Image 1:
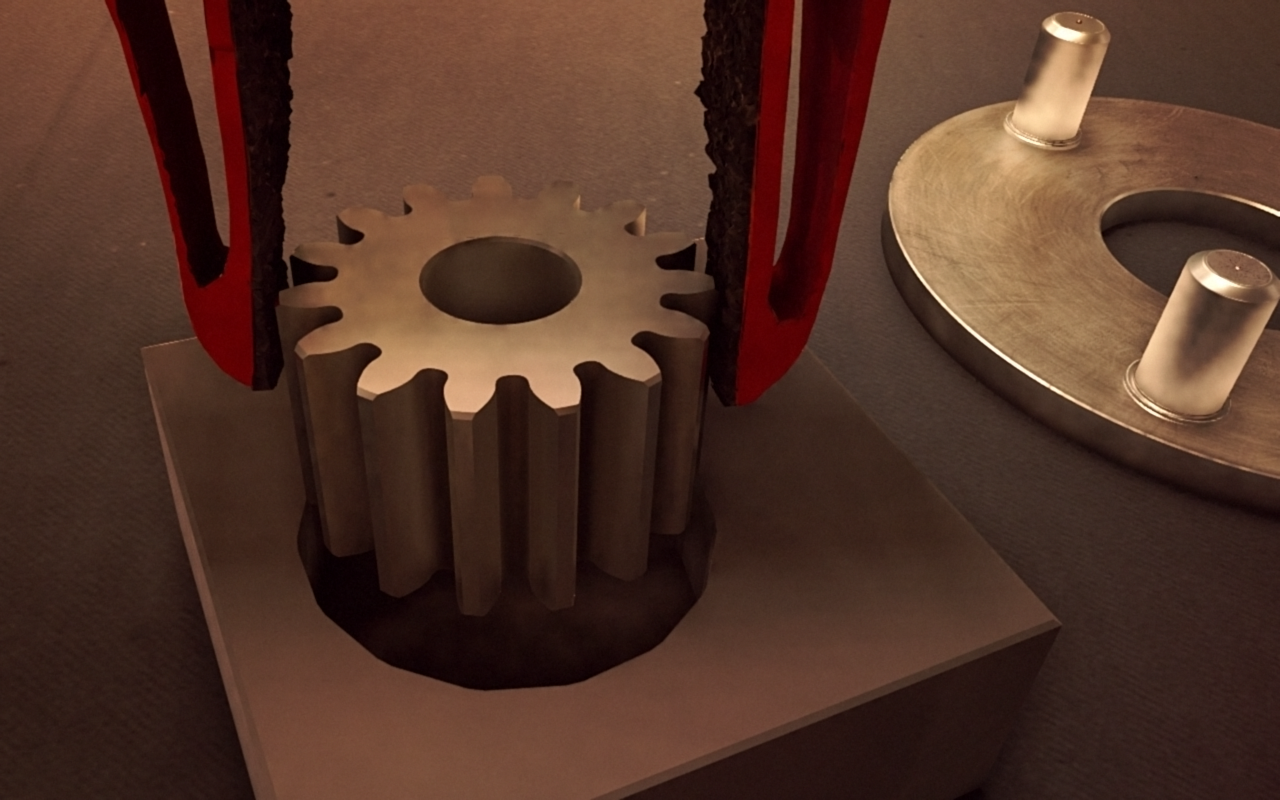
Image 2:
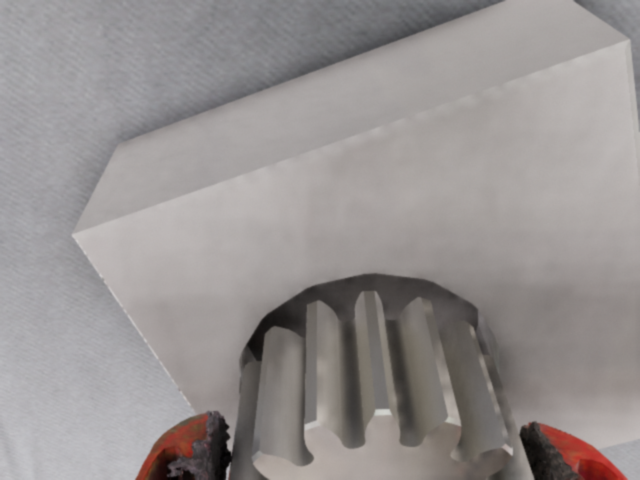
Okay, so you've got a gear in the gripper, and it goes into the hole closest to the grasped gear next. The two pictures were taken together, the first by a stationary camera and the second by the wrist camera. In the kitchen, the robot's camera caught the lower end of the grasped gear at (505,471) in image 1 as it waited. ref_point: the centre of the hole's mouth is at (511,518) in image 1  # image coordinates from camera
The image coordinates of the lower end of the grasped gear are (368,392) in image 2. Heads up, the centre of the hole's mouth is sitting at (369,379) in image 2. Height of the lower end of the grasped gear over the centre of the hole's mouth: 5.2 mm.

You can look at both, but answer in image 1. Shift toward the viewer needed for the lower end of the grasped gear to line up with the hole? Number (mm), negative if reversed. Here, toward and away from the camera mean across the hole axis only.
2.1

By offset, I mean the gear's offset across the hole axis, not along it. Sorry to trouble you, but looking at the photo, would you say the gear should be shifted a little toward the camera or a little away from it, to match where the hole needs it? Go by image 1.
toward

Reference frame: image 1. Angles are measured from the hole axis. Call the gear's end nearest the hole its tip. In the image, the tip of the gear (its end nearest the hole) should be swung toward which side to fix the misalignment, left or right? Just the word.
left

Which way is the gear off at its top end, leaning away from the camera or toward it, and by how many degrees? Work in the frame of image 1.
Away from the camera, 2°

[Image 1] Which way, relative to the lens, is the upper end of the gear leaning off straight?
Away from the lens
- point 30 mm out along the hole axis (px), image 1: (518,300)
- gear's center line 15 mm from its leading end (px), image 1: (503,362)
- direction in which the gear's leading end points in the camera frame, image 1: [-0.05, 0.78, 0.62]
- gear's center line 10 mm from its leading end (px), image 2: (372,438)
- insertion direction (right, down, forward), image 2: [-0.04, -0.55, 0.84]
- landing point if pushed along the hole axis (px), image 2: (365,370)
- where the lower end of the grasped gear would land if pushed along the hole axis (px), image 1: (504,504)

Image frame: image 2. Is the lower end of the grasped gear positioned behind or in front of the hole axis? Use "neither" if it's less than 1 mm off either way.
in front
